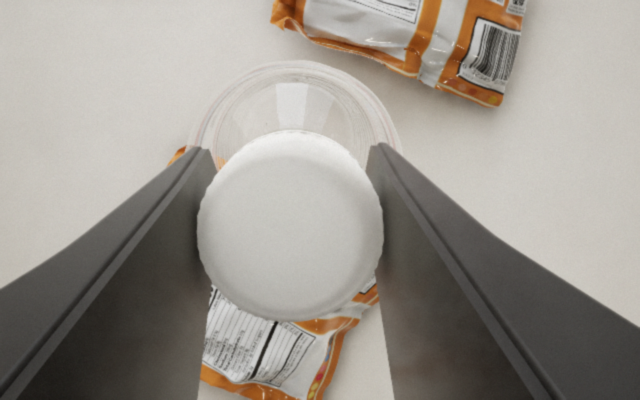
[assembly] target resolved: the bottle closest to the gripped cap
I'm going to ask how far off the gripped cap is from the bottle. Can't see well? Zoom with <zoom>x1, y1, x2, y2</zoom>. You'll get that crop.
<zoom>190, 70, 470, 350</zoom>
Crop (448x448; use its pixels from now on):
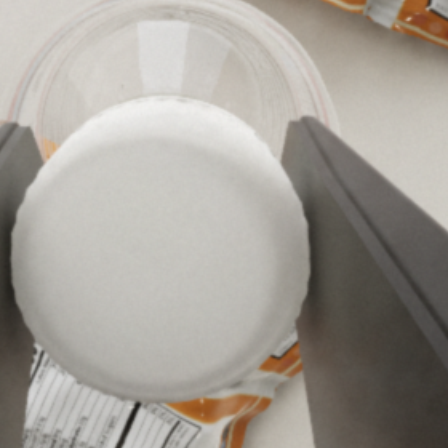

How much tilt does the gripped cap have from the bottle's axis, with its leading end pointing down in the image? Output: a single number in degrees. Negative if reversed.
-2

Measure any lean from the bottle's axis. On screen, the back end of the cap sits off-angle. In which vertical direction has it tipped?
Down

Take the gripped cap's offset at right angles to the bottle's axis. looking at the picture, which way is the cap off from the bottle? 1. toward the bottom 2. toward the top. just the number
2
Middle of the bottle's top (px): (164, 196)
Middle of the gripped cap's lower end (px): (164, 227)
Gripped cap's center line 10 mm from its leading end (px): (163, 253)
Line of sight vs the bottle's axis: 11 degrees
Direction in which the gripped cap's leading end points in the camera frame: [-0.04, -0.23, 0.97]
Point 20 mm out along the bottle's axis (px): (163, 228)
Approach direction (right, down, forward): [-0.04, -0.20, 0.98]
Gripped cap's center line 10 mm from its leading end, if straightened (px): (163, 250)
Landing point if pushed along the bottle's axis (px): (167, 185)
